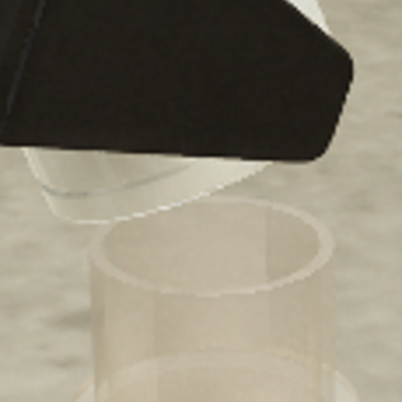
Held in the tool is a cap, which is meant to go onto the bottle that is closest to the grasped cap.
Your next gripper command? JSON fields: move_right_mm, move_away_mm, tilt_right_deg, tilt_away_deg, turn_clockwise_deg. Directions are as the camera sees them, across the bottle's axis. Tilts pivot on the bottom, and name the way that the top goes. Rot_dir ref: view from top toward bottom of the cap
{"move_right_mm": 0.8, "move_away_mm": -0.3, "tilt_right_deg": 21, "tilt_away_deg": -5, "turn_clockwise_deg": 0}

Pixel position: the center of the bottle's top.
[211, 243]

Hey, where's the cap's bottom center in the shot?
[201, 146]

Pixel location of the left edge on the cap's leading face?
[51, 206]

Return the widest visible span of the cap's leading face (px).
324

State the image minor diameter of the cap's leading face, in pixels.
88

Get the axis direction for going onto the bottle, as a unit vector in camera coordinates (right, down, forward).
[-0.02, 0.88, 0.47]

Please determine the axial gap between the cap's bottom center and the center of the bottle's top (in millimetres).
10.4

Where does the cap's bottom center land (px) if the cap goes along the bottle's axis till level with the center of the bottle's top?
[204, 242]
